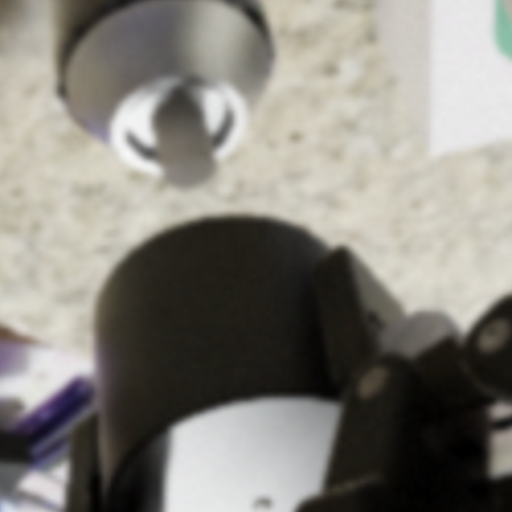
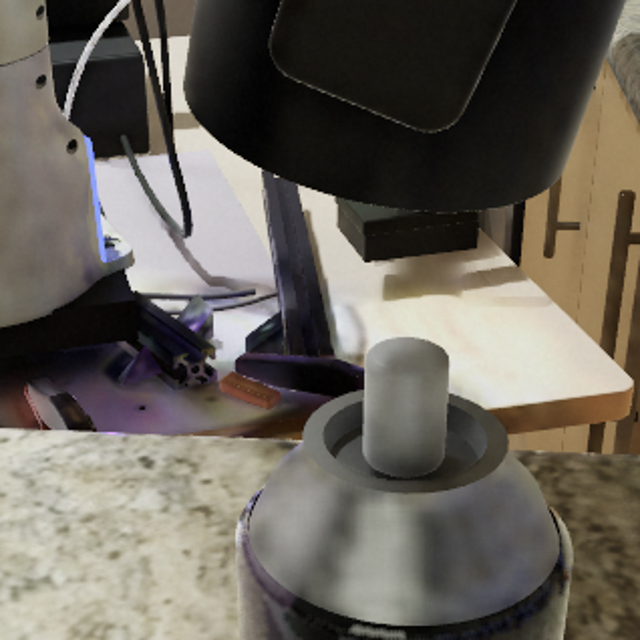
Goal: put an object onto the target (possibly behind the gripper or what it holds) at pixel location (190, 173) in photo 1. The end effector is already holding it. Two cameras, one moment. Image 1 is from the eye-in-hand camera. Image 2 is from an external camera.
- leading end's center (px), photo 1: (225, 320)
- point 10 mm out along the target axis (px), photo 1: (198, 208)
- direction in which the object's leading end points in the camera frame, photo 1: [-0.14, -0.44, 0.89]
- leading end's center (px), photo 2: (374, 112)
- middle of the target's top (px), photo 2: (407, 352)
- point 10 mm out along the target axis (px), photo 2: (409, 288)
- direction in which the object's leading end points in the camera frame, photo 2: [-0.13, 0.78, 0.62]
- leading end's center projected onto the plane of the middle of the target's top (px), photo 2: (369, 338)
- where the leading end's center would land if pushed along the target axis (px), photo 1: (195, 194)
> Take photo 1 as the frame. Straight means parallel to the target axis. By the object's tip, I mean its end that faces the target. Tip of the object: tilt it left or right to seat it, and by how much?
Left by 2°
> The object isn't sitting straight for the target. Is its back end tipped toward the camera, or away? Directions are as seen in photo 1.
Toward
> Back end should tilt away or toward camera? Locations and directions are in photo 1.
away
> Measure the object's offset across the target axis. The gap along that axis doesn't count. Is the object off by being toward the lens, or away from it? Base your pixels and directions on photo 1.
Away from the lens, 7 mm.
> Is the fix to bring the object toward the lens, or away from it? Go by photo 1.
Toward the lens, 7 mm.
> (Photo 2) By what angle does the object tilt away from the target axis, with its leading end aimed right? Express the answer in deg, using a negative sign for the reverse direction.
-12
